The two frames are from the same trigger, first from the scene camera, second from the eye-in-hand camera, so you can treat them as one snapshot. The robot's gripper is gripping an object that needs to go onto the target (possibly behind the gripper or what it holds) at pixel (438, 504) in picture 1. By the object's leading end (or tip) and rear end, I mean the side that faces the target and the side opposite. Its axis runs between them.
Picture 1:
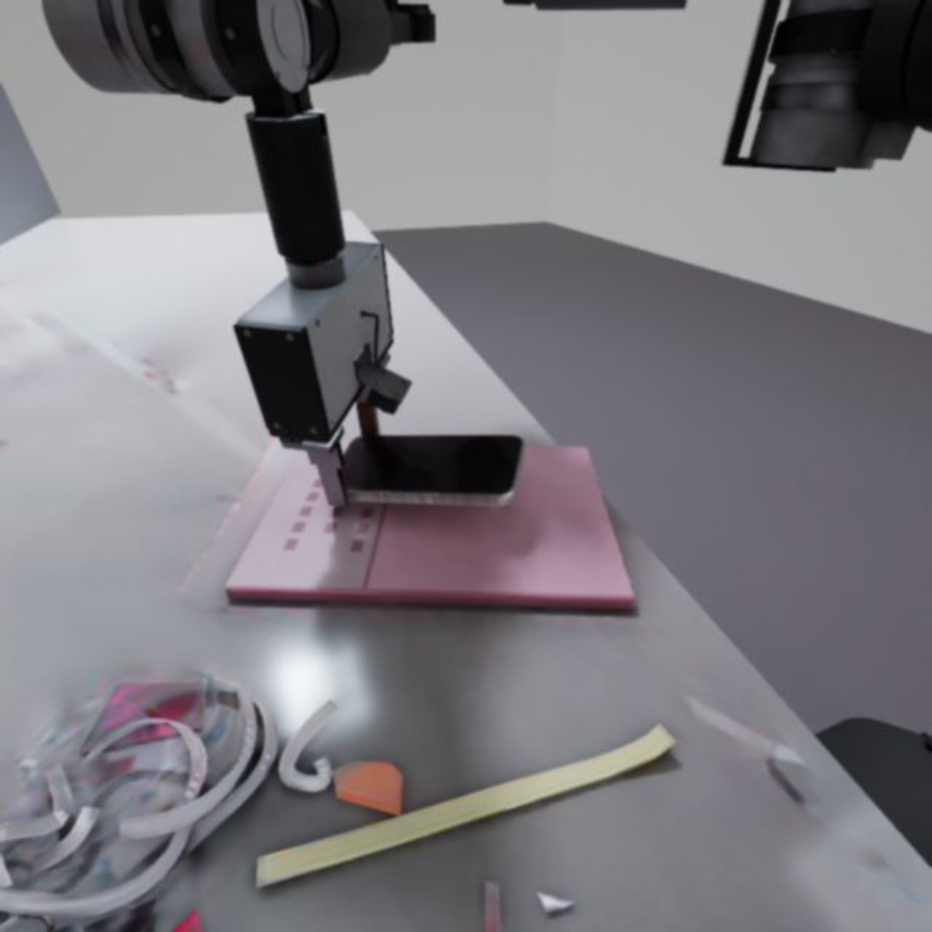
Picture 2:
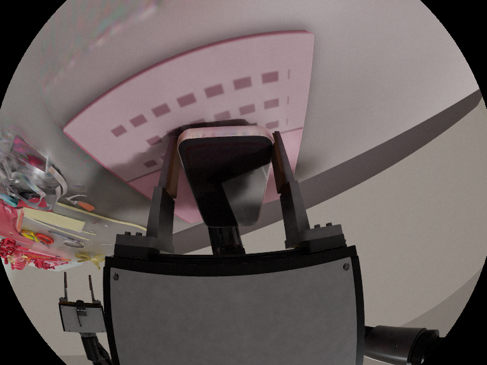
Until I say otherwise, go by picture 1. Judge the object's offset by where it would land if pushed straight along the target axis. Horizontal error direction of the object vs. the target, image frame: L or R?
L
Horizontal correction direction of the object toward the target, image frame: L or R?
R
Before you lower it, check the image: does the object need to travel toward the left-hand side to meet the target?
No
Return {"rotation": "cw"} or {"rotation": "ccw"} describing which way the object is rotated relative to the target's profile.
{"rotation": "cw"}
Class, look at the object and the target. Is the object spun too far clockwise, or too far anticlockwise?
clockwise
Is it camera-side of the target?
No.
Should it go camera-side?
Yes.
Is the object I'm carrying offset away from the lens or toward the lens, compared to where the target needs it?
It's offset away from the lens.
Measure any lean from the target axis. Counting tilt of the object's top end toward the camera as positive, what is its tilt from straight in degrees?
7°
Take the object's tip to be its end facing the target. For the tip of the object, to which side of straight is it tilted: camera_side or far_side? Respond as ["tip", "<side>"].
["tip", "far_side"]
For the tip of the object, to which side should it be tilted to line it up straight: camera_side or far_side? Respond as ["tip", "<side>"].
["tip", "camera_side"]
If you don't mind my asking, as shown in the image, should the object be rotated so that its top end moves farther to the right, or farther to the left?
Its top end should move 10° farther to the right.
